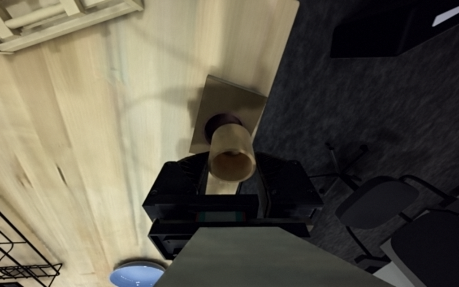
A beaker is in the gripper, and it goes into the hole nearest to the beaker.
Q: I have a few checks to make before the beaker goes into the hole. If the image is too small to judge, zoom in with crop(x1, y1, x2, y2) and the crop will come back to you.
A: crop(160, 110, 260, 210)
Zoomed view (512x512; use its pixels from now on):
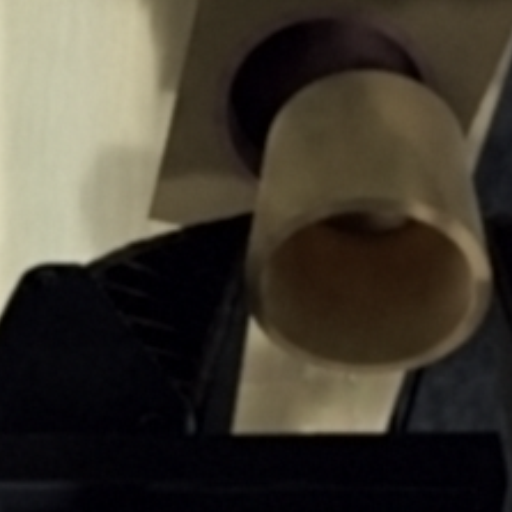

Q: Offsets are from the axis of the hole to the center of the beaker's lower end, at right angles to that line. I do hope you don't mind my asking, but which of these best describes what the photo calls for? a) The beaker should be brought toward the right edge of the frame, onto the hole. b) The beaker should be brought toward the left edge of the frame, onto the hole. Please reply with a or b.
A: b

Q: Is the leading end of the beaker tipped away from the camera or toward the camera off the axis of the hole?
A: toward

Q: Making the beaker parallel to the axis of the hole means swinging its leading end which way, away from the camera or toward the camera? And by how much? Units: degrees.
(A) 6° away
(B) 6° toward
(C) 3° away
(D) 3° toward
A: A

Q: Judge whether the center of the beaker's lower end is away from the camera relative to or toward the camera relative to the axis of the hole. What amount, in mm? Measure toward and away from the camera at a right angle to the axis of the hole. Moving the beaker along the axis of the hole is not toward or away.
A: away, 12.5 mm

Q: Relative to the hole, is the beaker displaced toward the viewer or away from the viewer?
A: Away from the viewer

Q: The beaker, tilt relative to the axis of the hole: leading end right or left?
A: right

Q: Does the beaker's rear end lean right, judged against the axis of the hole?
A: no
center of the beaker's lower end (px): (365, 156)
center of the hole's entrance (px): (328, 116)
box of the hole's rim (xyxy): [226, 18, 427, 202]
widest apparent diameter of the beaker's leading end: 197 px
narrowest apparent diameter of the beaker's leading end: 162 px
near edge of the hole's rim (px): (311, 19)
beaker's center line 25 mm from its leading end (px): (366, 209)
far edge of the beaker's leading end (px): (377, 231)
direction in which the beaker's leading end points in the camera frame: [0.00, -0.59, 0.81]
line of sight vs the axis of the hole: 25°
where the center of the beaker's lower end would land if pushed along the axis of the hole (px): (364, 149)
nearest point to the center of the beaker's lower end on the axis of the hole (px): (329, 123)
